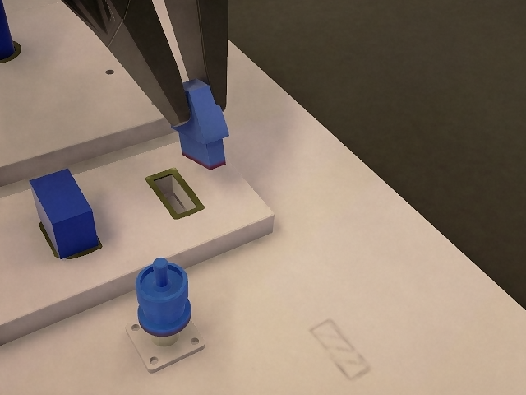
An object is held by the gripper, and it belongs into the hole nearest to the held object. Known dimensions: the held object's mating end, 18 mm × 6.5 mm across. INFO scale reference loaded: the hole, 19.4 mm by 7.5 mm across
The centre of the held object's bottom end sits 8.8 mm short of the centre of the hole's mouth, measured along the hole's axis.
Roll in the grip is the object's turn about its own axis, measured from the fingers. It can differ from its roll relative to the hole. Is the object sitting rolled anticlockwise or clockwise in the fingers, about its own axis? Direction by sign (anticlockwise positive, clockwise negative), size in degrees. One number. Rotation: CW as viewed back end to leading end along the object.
+8

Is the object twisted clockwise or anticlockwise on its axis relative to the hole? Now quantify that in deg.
6° anticlockwise

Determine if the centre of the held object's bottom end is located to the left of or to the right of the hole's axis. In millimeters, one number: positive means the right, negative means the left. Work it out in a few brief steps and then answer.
Leading end at (203, 159), hole at (174, 193)
Gap along the axis ≈ 8.8 mm
Pushed straight in, it lands at (203, 178)
Its miss has a component of 29.5 px to the right
Scale that way ≈ 2.93 px/mm
Offset = 29.5 / 2.93 = 10.1 mm
Answer: +10.1

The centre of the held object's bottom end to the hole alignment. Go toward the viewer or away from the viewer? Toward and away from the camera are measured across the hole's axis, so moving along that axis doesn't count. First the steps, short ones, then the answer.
Leading end at (203, 159), hole at (174, 193)
Gap along the axis ≈ 8.8 mm
Pushed straight in, it lands at (203, 178)
Its miss has a component of 13.4 px away from the viewer
Scale that way ≈ 1.96 px/mm
Offset = 13.4 / 1.96 = 6.8 mm
Answer: Toward

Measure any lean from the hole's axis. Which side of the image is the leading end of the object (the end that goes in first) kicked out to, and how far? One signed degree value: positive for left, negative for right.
-6°

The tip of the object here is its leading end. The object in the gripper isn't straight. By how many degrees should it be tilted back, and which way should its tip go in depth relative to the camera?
16°, tip away from the camera

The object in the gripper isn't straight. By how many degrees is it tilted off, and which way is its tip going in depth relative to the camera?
16°, tip toward the camera

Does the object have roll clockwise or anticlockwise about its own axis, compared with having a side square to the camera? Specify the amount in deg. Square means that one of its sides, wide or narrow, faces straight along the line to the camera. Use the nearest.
29° anticlockwise
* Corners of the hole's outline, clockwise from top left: (152, 179), (172, 173), (197, 207), (177, 214)
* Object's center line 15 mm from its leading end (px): (197, 117)
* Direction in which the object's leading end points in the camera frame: [0.08, 0.88, 0.47]
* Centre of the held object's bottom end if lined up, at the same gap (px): (173, 173)
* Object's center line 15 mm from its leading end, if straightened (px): (203, 123)
